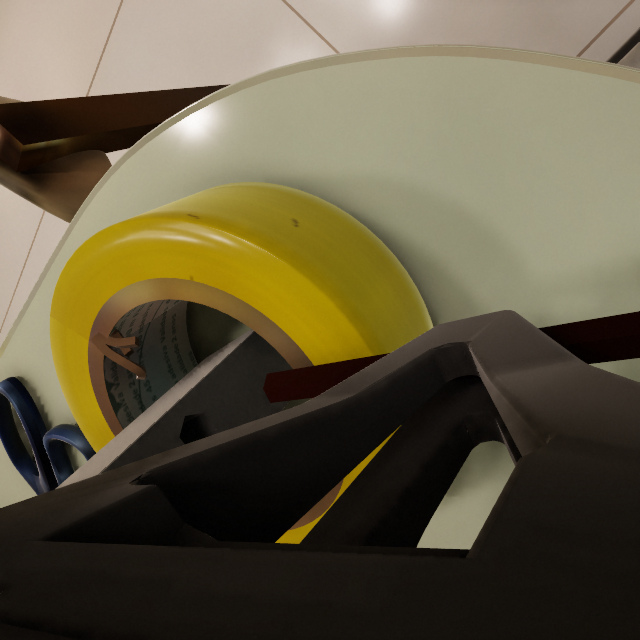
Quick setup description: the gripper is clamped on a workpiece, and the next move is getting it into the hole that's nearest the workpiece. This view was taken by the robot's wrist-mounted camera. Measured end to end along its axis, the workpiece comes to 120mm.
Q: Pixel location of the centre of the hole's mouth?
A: [198, 433]

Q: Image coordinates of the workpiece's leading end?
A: [273, 387]

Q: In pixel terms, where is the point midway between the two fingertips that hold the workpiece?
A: [485, 347]

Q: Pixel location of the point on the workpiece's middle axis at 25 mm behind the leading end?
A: [367, 374]

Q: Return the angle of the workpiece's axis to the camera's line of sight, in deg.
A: 48.6

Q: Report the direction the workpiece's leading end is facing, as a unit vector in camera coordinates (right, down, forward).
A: [-0.80, 0.18, 0.57]

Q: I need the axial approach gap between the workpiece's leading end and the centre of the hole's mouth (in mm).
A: 33.5

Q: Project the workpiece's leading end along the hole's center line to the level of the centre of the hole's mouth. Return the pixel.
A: [189, 431]

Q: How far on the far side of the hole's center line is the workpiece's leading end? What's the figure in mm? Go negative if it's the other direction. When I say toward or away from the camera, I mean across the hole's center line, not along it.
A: -2.4

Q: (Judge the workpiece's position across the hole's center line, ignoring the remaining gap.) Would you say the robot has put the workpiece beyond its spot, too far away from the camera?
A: No

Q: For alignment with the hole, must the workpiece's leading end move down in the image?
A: yes

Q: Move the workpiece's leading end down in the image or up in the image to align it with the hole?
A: down

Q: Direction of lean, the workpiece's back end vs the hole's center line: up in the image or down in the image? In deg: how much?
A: 14.2° down
